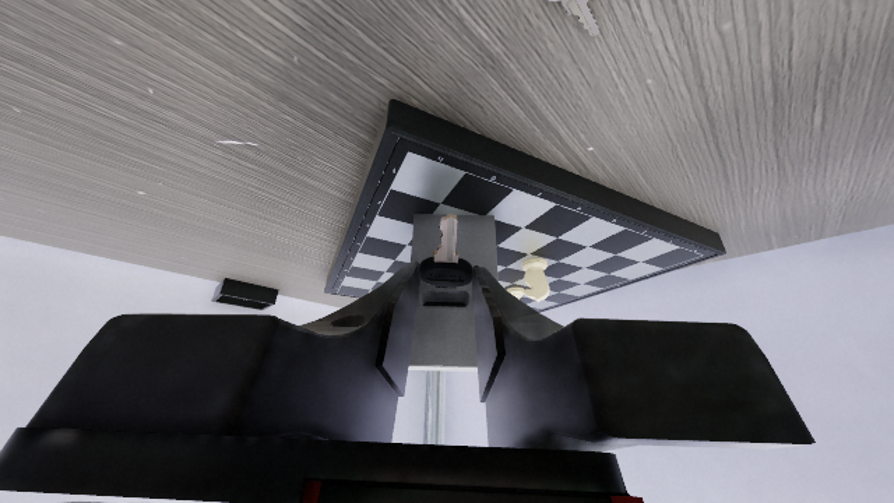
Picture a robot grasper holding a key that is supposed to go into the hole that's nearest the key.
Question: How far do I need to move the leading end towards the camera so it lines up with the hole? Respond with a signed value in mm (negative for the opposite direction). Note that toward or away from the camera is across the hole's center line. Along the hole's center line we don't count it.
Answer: -1.9
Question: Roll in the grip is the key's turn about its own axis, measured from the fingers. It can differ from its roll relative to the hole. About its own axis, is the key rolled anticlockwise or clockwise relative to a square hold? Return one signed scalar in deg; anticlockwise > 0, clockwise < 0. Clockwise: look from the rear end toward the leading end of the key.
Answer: -2
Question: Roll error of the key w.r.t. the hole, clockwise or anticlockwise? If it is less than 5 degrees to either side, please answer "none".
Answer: none
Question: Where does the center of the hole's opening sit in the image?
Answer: (444, 298)
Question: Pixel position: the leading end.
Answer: (445, 283)
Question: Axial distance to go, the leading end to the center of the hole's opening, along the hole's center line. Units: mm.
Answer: Hard to tell from this far: probably 16 to 37 mm. A closer look would help.
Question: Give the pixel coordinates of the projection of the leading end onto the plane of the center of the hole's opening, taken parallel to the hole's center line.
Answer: (445, 301)
